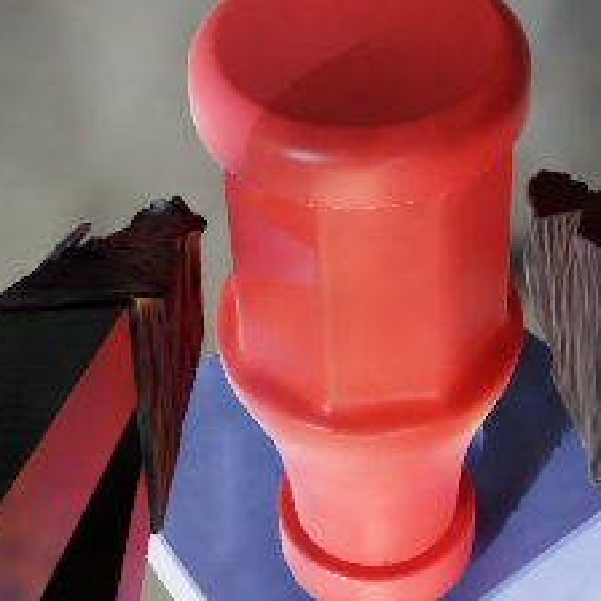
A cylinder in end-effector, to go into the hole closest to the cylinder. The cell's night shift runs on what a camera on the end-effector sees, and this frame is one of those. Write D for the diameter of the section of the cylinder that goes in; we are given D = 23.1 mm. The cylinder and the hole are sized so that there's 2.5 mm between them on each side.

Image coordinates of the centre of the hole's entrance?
(381, 455)

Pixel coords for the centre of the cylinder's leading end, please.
(377, 536)

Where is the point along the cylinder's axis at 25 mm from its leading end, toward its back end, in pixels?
(372, 400)

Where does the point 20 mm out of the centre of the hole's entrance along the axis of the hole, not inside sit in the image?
(337, 341)

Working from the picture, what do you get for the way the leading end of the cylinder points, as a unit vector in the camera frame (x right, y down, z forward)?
[0.03, 0.81, 0.59]

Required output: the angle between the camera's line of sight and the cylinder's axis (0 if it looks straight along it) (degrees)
35

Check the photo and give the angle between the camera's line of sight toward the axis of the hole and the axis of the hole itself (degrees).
49

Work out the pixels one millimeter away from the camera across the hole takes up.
5.1

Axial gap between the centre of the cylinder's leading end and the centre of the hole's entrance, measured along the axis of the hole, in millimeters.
4.6 mm

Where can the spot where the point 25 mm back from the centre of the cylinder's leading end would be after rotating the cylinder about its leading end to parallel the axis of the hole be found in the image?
(315, 380)

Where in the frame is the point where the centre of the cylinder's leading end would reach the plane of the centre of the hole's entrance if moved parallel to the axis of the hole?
(388, 563)

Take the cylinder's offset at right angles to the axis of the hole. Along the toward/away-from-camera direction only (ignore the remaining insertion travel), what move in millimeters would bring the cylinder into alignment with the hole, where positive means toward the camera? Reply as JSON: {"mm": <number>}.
{"mm": -18.3}

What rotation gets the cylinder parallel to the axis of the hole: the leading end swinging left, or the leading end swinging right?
Right

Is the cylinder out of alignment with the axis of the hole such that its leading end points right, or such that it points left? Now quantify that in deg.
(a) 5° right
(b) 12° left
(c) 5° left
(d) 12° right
b

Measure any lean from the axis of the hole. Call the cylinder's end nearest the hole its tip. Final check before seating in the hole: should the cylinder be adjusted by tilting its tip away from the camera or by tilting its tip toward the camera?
It should be adjusted by tilting its tip 13° toward the camera.
